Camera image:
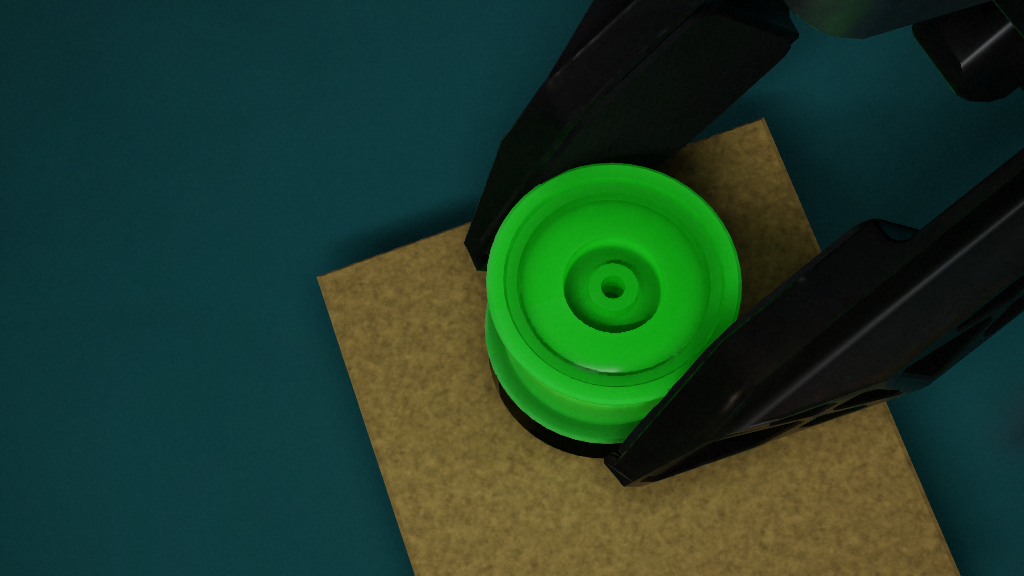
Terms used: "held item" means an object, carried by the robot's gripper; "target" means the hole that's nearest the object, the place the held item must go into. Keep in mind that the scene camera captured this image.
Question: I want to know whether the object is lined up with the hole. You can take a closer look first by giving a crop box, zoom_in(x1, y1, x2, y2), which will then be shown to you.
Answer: zoom_in(420, 130, 860, 570)
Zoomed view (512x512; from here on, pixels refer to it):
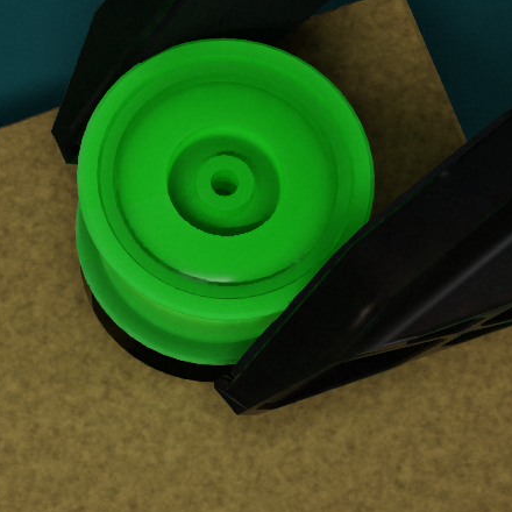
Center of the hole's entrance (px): [218, 248]
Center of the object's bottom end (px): [215, 230]
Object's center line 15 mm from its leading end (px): [223, 190]
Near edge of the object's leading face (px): [242, 364]
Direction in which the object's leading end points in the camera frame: [-0.02, 0.32, 0.95]
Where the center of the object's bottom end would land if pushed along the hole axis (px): [219, 251]

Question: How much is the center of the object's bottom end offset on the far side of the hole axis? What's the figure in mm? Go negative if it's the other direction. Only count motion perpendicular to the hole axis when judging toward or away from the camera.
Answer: -0.5

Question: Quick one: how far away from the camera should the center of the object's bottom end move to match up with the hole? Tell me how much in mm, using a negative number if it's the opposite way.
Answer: +0.5

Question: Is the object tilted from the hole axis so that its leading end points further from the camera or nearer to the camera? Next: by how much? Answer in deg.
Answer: Further, 4°

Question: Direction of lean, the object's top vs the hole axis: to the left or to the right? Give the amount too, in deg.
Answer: Right, 7°
